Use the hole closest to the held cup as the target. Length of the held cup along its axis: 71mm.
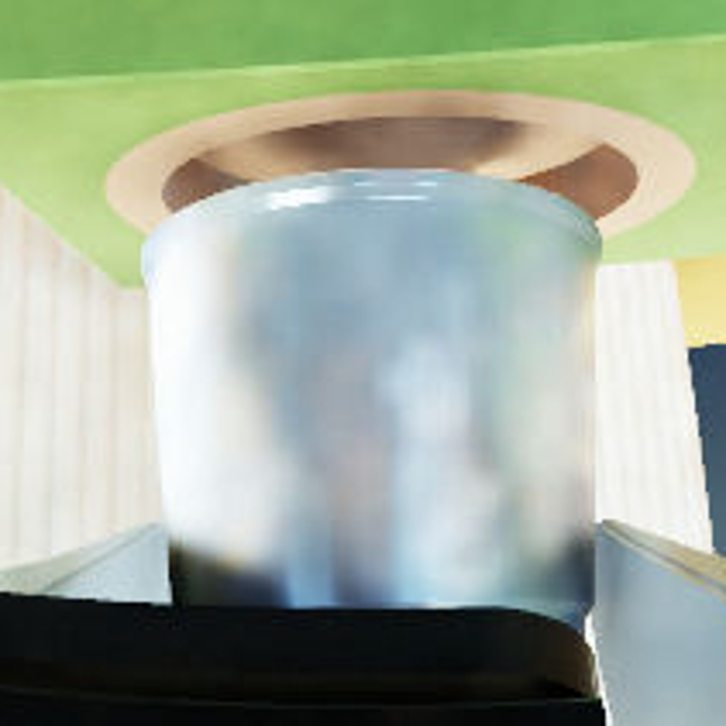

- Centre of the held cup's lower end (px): x=371, y=260
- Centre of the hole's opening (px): x=400, y=200

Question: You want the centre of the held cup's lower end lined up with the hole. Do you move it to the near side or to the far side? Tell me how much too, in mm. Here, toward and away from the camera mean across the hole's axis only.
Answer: Far side, 3.5 mm

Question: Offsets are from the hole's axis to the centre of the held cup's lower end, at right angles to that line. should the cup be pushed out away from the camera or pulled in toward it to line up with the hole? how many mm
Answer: pushed out away from the camera, 3.5 mm
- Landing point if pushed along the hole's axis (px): x=370, y=193

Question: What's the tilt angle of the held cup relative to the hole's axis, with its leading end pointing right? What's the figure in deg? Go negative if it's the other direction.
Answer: -1
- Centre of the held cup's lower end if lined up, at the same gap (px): x=402, y=265

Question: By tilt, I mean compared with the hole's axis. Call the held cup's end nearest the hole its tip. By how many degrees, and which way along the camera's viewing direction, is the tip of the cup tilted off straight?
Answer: 6° away from the camera

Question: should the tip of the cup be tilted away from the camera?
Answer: no
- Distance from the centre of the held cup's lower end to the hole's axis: 5.7 mm
